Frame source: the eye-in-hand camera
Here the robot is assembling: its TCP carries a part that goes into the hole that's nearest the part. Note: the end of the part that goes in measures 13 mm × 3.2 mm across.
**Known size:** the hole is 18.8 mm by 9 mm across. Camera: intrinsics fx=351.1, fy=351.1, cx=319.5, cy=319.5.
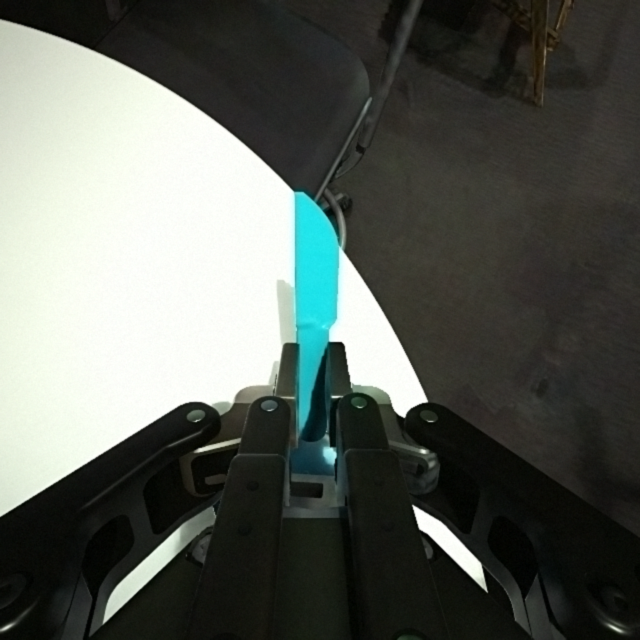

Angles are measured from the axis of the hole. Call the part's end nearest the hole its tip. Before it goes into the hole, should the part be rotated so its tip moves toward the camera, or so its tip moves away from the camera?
It should be rotated so its tip moves toward the camera.
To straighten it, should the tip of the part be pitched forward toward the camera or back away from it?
The tip should be pitched forward toward the camera.
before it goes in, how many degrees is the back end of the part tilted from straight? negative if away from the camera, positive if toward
+2°
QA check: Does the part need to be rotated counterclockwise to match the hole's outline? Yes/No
No
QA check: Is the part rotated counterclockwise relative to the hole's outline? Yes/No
Yes
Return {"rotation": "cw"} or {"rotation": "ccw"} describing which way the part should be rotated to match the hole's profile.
{"rotation": "cw"}
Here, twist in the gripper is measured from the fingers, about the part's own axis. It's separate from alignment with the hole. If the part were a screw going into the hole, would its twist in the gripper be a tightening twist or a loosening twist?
It would be a loosening twist of 6 degrees.
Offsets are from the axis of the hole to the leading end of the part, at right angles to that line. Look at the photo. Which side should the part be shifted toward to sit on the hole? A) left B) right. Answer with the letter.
A
